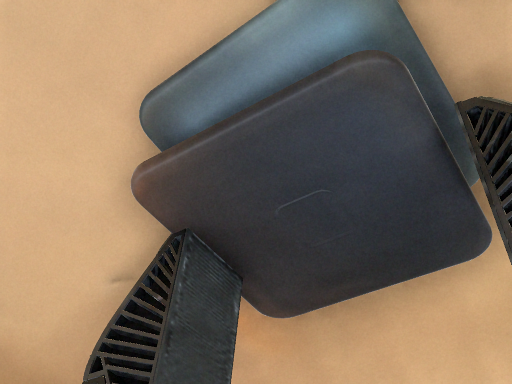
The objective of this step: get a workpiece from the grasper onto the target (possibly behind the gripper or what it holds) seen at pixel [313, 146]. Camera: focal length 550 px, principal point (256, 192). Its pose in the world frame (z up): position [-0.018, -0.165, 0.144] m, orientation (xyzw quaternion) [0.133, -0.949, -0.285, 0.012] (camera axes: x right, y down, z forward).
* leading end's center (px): (315, 211)
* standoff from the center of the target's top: 14.3 mm
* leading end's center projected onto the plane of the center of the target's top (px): (313, 182)

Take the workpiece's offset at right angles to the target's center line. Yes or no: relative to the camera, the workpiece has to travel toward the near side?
Yes

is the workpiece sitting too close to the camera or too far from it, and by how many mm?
too far from the camera, 11.9 mm

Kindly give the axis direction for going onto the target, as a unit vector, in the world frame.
[0.00, 0.00, -1.00]

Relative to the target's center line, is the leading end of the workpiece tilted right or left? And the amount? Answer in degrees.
right, 1 degree

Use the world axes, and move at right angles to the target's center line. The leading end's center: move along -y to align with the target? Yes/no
yes

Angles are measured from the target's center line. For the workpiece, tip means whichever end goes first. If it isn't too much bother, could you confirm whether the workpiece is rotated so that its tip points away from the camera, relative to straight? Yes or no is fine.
No

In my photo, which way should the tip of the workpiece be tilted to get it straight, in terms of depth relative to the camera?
Away from the camera

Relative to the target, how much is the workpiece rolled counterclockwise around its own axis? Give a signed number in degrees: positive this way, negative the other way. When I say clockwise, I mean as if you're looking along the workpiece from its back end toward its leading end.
-3

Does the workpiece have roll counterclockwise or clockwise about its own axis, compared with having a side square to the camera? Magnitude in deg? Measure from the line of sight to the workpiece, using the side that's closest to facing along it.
counterclockwise, 27 degrees

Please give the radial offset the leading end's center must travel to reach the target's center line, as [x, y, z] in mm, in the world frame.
[3.8, -11.2, 0.0]

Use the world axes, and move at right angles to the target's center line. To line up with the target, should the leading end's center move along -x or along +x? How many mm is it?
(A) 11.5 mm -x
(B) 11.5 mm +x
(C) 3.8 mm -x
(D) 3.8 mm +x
D

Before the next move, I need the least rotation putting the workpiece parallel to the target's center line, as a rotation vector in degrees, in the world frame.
[11, 3, 0]
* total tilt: 11 degrees
